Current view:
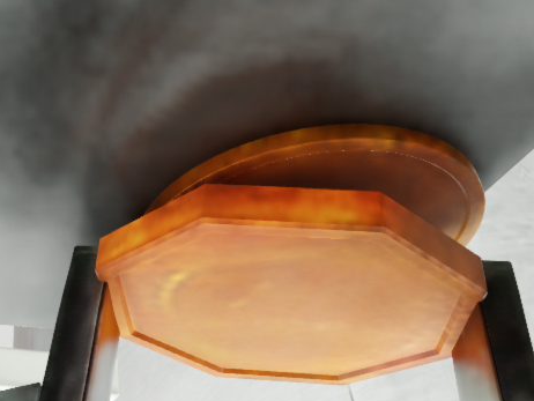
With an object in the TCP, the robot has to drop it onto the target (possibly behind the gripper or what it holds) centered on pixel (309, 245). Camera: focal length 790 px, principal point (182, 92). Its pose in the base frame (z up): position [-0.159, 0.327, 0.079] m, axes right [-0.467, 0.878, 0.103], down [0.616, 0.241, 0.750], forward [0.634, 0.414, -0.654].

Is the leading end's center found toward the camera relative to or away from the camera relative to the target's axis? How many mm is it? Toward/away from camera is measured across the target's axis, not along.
Toward, 5.6 mm
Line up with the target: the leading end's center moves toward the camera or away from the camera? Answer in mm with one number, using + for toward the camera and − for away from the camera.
-5.6
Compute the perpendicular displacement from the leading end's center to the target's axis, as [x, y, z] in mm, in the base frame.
[0.3, 8.2, 0.0]
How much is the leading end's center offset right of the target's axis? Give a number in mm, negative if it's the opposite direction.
-6.0
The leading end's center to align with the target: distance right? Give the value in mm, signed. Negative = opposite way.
6.0
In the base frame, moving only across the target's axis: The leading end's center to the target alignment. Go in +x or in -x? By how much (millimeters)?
+x, 0.3 mm
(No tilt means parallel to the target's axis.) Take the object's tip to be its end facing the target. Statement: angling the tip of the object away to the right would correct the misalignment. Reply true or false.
false
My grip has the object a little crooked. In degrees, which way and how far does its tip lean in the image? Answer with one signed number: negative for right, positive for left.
-10°
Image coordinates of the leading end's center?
(284, 280)
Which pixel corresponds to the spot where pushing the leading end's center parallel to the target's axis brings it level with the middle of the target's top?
(275, 238)
